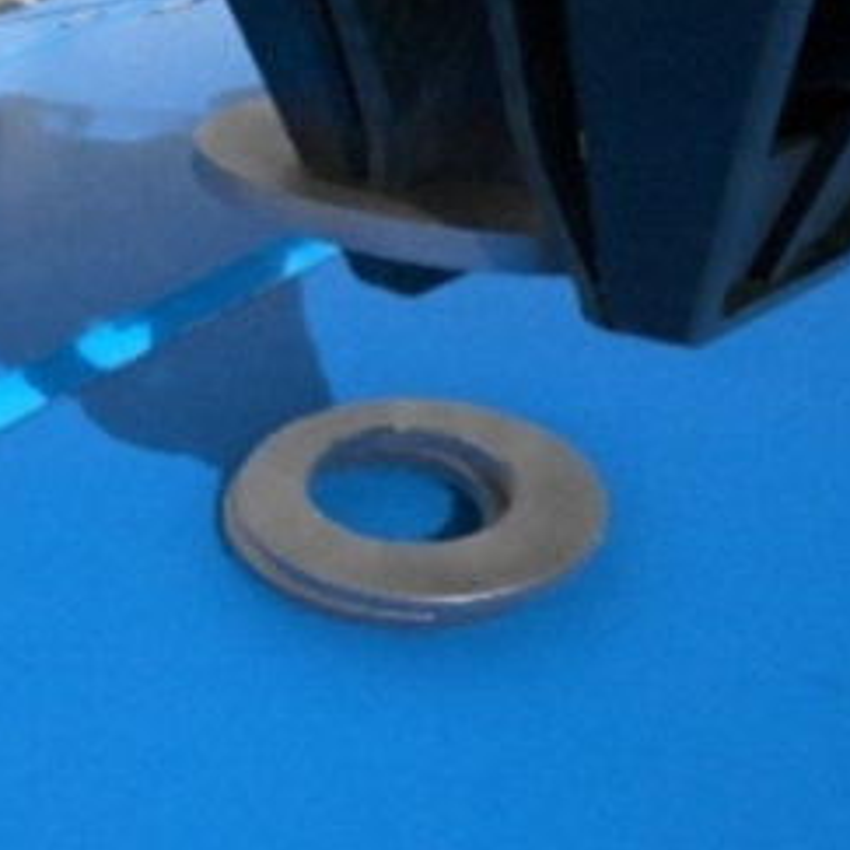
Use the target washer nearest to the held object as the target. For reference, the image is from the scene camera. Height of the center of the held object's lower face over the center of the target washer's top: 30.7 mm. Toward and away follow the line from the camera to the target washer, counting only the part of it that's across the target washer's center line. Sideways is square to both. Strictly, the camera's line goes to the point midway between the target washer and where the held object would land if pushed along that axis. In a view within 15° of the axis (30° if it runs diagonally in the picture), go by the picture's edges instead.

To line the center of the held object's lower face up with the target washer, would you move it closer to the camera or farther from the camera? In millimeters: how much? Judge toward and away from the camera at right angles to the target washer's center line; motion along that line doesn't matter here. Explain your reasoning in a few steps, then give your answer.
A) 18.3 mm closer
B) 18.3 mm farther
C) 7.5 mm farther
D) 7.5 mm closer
Bottom at (420, 186), target washer at (403, 479)
Gap along the axis ≈ 30.7 mm
Pushed straight on, it lands at (403, 532)
Its miss has a component of 52.7 px closer to the camera
Scale that way ≈ 7.0 px/mm
Offset = 52.7 / 7.0 = 7.5 mm
=> C
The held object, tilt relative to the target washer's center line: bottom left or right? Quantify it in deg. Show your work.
Bottom at (420, 186)
10 mm back along its center line: (486, 10)
If it were straight, that would be at (428, 17)
The difference has a component of 60.0 px right
At about 20.99 px/mm, that's 60.0 / 20.99 = 2.9 mm
Its back end leans asin(2.9 / 10) = 17° that way, so its bottom points left
=> 17° left
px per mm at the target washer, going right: 12.1
